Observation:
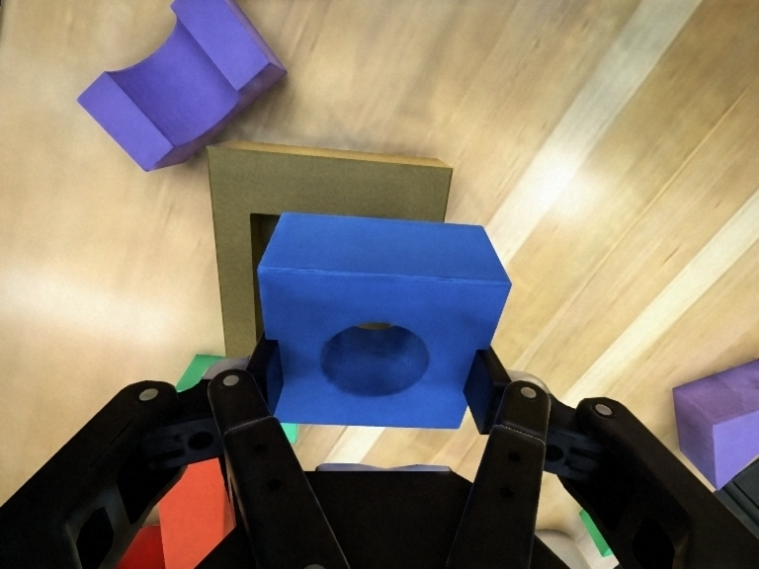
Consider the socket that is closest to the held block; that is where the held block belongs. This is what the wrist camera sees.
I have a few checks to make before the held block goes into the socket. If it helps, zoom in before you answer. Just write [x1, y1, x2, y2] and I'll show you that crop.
[190, 40, 630, 480]
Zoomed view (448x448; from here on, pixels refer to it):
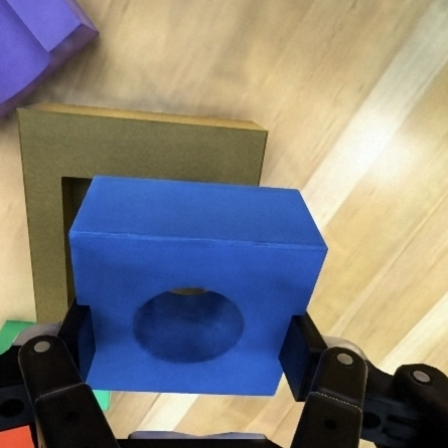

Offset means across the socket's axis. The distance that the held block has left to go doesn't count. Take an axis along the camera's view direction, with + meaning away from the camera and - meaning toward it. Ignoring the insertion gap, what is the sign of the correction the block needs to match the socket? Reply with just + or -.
+

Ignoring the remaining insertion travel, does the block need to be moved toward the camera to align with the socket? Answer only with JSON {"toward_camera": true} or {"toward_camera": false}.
{"toward_camera": false}

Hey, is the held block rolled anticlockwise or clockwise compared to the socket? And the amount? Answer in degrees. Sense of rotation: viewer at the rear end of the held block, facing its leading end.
Anticlockwise, 0.5°

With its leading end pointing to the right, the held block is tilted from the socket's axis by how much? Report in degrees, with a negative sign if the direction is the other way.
0.2

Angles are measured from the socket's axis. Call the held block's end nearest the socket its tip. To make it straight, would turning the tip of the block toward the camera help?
No

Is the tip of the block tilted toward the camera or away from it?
toward

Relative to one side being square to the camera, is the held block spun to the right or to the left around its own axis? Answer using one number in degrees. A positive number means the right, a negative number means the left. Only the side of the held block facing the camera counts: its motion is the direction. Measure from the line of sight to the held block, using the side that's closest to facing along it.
5.7

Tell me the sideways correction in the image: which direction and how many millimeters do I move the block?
Left, 23.2 mm
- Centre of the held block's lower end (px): (189, 262)
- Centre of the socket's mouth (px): (140, 254)
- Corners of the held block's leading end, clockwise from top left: (93, 173), (299, 188), (260, 326), (104, 319)
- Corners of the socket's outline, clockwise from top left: (60, 175), (222, 188), (205, 319), (68, 312)
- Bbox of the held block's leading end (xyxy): [93, 173, 299, 326]
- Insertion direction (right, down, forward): [-0.04, -0.42, 0.91]
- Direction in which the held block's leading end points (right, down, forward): [-0.02, -0.60, 0.80]
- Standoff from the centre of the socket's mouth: 34.8 mm
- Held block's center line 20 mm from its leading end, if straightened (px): (191, 286)
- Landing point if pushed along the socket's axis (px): (187, 231)
